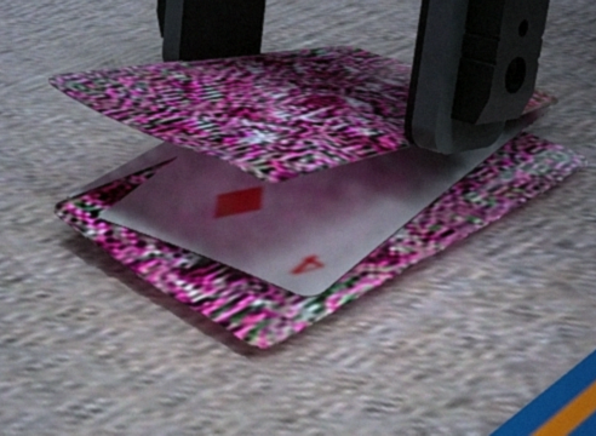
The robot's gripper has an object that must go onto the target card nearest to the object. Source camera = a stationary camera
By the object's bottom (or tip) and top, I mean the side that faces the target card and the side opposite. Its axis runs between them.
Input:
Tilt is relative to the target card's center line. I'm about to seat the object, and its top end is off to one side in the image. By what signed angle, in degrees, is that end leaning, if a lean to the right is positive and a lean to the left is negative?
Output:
8.4°
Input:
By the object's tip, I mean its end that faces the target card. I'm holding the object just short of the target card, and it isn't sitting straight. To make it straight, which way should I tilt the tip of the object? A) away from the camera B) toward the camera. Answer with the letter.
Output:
A
